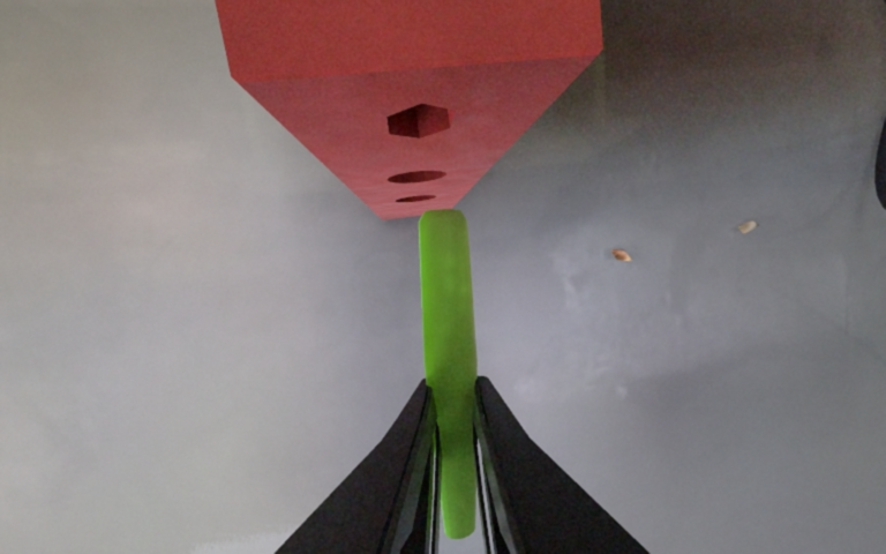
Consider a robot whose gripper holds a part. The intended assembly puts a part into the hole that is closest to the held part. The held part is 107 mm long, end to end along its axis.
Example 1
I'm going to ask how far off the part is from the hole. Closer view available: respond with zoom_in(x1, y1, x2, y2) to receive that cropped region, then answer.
zoom_in(240, 70, 590, 420)
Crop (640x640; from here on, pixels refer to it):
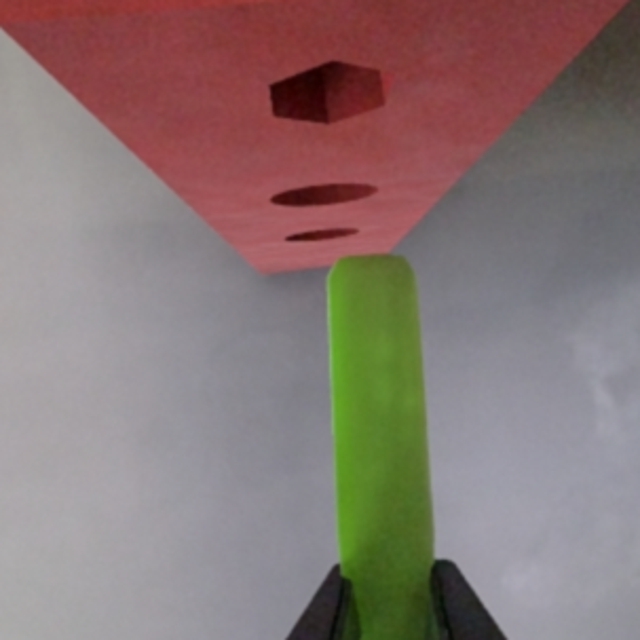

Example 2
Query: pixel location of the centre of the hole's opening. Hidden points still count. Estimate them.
x=324, y=195

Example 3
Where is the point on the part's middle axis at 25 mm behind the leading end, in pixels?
x=379, y=401

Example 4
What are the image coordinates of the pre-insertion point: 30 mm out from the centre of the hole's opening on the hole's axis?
x=347, y=352

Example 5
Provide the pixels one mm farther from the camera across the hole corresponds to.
1.4

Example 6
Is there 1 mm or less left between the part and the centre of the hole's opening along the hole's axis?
No

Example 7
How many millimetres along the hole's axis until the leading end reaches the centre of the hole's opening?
14 mm

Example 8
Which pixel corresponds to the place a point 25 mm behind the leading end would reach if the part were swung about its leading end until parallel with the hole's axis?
x=390, y=399

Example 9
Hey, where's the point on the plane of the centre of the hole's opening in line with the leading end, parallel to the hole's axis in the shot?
x=360, y=176

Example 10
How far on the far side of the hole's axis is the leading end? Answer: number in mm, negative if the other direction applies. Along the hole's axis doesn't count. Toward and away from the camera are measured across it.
-10

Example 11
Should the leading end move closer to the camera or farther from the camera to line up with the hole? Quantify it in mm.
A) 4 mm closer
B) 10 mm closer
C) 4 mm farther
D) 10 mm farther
D

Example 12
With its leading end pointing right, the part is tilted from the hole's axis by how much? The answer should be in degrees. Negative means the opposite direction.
5

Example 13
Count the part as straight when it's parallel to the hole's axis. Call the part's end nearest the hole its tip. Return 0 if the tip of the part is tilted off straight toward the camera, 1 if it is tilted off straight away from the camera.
1

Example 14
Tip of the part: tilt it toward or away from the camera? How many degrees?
Toward, 3°
